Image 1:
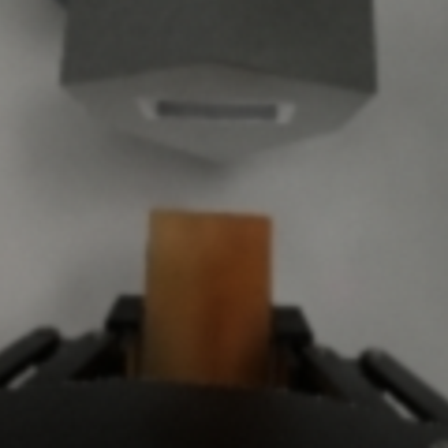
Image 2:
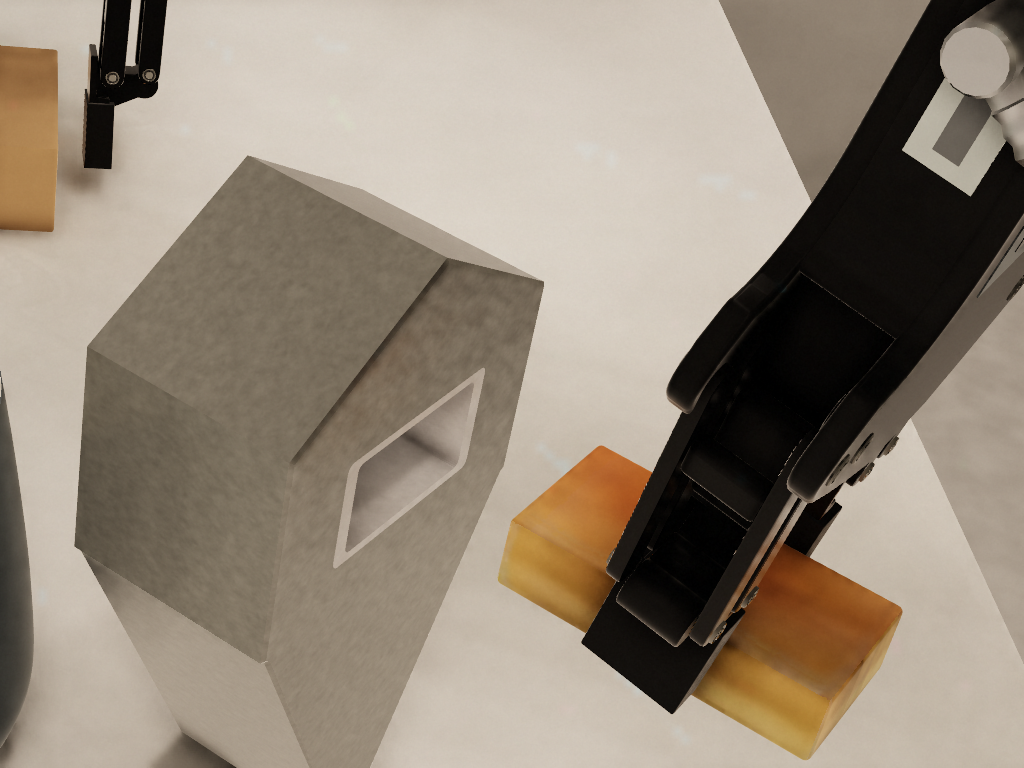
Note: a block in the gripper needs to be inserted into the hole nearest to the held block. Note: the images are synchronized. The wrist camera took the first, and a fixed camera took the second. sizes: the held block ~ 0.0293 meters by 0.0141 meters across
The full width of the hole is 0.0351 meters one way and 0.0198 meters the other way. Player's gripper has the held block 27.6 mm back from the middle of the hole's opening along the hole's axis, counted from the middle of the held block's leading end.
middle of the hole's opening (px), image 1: [215, 111]
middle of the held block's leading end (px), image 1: [210, 213]
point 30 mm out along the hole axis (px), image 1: [211, 224]
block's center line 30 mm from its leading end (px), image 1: [206, 344]
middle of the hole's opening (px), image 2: [411, 465]
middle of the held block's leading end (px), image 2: [547, 510]
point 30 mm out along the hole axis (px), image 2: [552, 545]
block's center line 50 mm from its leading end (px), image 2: [806, 655]
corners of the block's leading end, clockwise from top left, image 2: [509, 518], [600, 440], [583, 503], [493, 583]
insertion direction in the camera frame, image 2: [-0.82, -0.44, 0.36]
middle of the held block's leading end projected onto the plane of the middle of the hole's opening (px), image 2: [416, 437]
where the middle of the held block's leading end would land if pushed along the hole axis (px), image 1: [214, 105]
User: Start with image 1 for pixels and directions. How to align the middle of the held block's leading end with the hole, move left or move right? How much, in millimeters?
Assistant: right, 0.3 mm
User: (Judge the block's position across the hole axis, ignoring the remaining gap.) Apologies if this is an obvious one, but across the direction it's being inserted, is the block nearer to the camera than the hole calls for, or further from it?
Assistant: nearer
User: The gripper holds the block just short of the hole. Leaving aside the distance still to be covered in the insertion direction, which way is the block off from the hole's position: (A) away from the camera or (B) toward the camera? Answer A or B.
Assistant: B
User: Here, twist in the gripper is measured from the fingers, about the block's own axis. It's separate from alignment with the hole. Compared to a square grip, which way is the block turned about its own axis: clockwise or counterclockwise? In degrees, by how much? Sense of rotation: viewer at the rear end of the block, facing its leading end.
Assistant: counterclockwise, 1.2 degrees
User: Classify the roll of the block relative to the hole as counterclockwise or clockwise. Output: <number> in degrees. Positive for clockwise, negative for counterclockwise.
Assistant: 0.4
